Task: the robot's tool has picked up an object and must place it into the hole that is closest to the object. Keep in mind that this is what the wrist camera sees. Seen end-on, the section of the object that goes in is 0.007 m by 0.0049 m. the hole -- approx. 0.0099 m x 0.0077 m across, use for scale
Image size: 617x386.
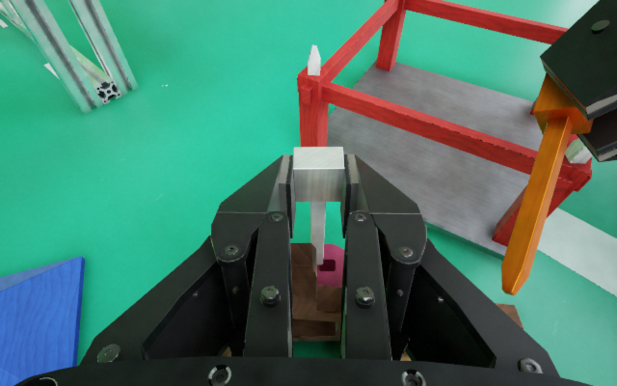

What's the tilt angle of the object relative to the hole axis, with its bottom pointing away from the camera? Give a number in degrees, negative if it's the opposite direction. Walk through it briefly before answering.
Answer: If it were straight, the object would be seen about 26° from end-on
It's seen about 28° from end-on
Its back end leans 28 - 26 = 2° away from the camera, so its bottom points towards the camera
So: -2
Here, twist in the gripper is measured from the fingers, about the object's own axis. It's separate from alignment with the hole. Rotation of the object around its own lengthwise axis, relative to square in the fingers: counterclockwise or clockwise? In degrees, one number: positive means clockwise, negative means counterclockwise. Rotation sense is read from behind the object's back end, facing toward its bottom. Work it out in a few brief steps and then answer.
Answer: Across its bottom, its midline runs from (310, 263) to (323, 262)
Square in the fingers, that would run from (311, 262) to (323, 263)
So it's rolled about 2° counterclockwise
So: -2
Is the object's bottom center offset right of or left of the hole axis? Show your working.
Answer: Bottom at (317, 263), hole at (327, 265)
Gap along the axis ≈ 2.3 mm
Pushed straight in, it lands at (316, 264)
Its miss has a component of 10.3 px left
Scale that way ≈ 1.71 px/mm
Offset = 10.3 / 1.71 = 6.0 mm
So: Left
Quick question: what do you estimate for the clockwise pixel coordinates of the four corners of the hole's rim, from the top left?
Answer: (318, 259), (335, 259), (336, 271), (319, 271)
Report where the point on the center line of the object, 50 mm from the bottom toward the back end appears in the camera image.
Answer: (317, 211)
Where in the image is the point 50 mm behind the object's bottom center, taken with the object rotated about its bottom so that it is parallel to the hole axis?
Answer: (318, 214)
